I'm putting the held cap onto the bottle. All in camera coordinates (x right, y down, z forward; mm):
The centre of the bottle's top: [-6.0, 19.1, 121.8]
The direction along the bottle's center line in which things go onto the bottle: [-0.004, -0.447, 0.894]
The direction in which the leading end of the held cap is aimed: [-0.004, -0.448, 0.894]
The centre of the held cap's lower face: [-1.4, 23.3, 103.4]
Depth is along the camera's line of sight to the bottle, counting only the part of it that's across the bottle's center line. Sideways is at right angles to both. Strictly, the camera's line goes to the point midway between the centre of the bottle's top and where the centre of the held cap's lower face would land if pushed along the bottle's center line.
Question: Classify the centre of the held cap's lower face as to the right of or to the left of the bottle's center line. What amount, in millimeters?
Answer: 4.3 mm right

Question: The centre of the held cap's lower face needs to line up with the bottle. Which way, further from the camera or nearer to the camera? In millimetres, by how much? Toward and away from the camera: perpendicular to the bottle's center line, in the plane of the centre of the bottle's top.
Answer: 4.7 mm further

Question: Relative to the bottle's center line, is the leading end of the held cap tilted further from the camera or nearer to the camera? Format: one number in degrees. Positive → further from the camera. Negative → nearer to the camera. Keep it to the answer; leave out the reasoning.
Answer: 0
